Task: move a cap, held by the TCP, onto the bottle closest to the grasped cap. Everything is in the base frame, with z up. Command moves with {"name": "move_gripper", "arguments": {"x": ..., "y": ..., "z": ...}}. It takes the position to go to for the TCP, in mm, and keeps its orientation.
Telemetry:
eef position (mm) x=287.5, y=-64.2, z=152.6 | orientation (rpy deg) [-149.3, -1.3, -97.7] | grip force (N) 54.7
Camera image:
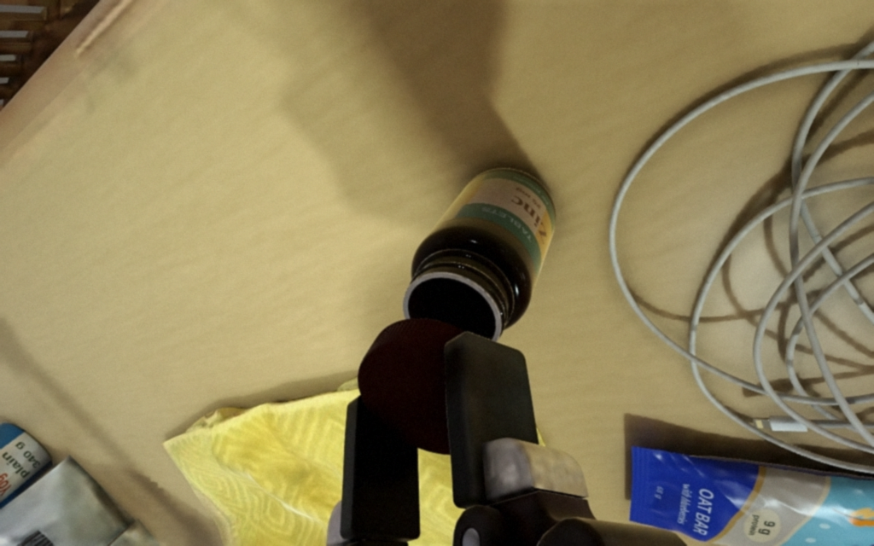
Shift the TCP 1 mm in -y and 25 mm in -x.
{"name": "move_gripper", "arguments": {"x": 262.5, "y": -65.2, "z": 152.6}}
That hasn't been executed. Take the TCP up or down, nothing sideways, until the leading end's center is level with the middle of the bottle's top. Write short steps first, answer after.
Now at x=287.5, y=-64.2, z=152.6
Move by x=0.0, y=0.0, z=-29.8
x: 287.5 + 0.0 = 287.5
y: -64.2 + 0.0 = -64.2
z: 152.6 - 29.8 = 122.8
So: {"name": "move_gripper", "arguments": {"x": 287.5, "y": -64.2, "z": 122.8}}
